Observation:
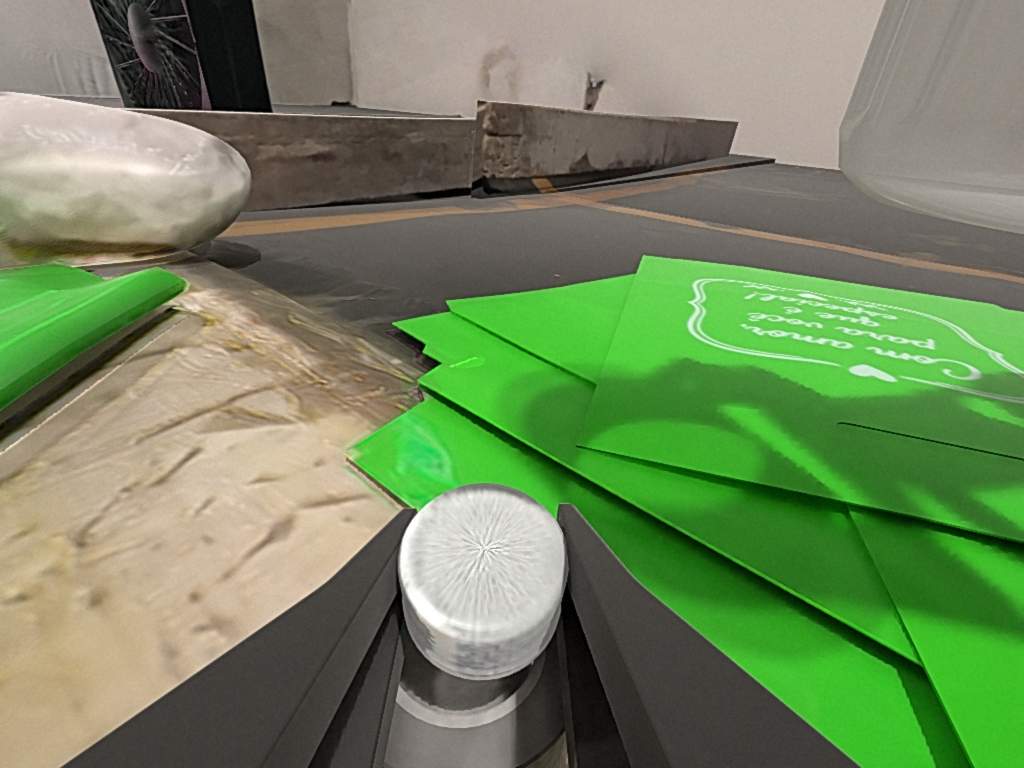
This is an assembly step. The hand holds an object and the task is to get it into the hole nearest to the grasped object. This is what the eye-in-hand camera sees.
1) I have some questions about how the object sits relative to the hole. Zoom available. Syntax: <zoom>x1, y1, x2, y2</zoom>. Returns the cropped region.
<zoom>330, 398, 700, 768</zoom>
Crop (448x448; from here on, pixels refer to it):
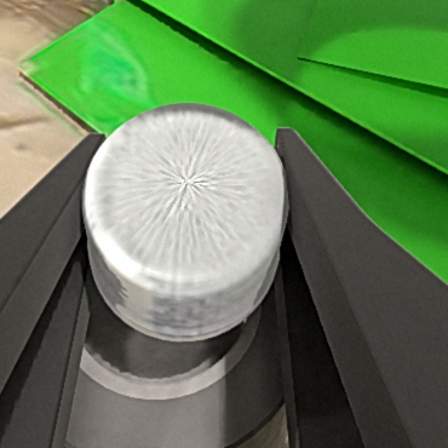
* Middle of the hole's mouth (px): [161, 291]
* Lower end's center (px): [185, 237]
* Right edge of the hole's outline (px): [249, 291]
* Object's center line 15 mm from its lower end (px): [186, 192]
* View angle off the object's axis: 25 degrees
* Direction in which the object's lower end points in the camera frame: [-0.05, 0.73, 0.68]
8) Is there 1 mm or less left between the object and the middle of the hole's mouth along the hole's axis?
No
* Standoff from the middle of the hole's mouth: 18.5 mm
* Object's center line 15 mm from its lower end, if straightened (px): [188, 172]
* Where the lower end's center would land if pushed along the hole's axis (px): [182, 305]
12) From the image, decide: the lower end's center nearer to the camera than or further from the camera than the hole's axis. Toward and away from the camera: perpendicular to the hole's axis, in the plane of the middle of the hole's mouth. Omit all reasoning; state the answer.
Nearer
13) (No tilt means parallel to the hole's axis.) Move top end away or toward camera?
away
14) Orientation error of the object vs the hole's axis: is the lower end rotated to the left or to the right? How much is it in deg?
Right, 1 degree
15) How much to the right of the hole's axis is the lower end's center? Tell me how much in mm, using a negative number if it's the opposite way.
3.9
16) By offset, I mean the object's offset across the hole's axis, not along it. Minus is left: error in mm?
3.9 mm
